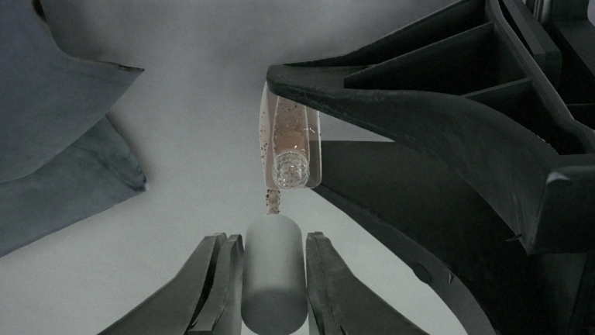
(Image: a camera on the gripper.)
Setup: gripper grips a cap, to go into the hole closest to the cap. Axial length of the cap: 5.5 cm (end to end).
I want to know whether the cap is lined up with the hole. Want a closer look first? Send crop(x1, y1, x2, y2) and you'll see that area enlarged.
crop(210, 140, 350, 280)
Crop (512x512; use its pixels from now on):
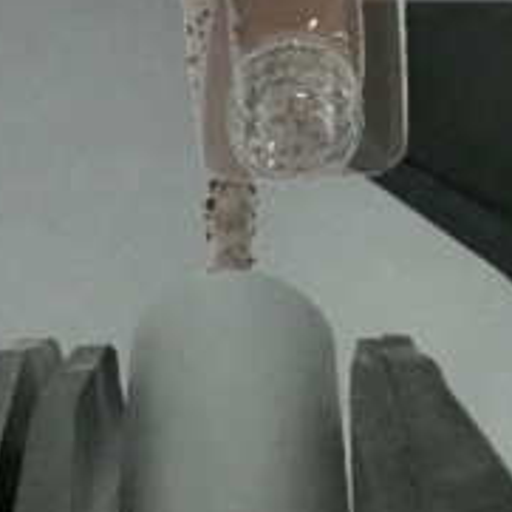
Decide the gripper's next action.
Tilt the cap's rear end 3° to the left and 8° further from the camera, pivoting on its leading end. Move the cap 5.0 mm to the right and 2.3 mm further from the camera. Then slide it straight in.
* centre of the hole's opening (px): (293, 141)
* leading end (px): (230, 189)
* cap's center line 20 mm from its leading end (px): (231, 323)
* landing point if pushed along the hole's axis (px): (237, 115)
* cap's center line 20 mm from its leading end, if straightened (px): (215, 351)
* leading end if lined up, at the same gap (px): (289, 216)
